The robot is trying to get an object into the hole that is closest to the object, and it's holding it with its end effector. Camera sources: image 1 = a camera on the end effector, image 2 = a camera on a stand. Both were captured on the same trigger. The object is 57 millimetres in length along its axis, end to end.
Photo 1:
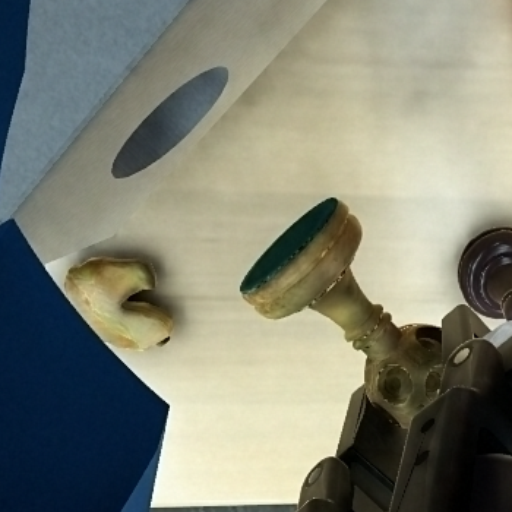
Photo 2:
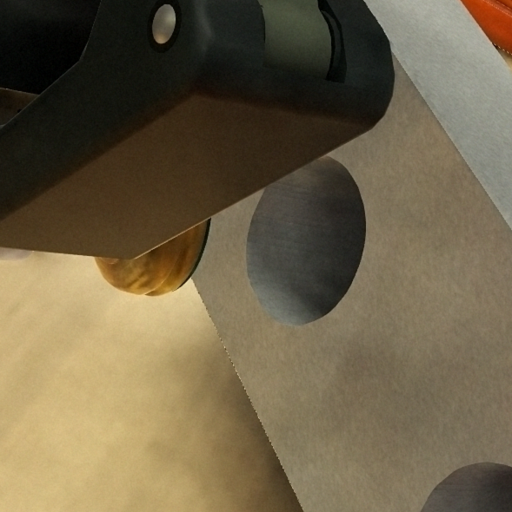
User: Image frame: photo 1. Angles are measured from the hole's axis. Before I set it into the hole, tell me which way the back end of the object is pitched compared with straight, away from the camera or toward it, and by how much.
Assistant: Away from the camera by 11°

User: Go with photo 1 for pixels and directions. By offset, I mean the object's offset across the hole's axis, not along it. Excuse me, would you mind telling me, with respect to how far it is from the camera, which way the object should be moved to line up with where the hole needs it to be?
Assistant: Farther from the camera

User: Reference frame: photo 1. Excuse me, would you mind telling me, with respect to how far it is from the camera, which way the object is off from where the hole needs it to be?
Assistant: Too near the camera

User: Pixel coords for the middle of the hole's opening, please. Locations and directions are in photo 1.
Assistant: (172, 123)

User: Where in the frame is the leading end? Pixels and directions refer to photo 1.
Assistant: (286, 243)

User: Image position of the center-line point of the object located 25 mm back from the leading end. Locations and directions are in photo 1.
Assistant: (361, 321)

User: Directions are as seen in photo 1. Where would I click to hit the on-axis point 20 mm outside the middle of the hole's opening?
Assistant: (241, 195)

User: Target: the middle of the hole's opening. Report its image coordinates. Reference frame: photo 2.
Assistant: (303, 240)

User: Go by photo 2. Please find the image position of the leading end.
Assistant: (172, 208)

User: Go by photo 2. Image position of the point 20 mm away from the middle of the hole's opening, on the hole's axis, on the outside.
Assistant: (223, 226)

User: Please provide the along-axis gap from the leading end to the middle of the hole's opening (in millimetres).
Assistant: 34.0

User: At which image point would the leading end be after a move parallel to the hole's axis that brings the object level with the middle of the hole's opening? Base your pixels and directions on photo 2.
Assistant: (313, 234)

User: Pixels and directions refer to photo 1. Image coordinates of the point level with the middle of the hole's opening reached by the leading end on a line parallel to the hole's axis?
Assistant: (169, 121)

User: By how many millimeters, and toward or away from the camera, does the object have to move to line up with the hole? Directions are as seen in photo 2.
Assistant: 2.5 mm away from the camera.

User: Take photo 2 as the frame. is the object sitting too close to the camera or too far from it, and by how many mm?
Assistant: too close to the camera, 2.5 mm

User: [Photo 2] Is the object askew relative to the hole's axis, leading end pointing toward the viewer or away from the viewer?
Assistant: Toward

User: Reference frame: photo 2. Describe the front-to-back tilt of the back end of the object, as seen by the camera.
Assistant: Leaning away from the camera
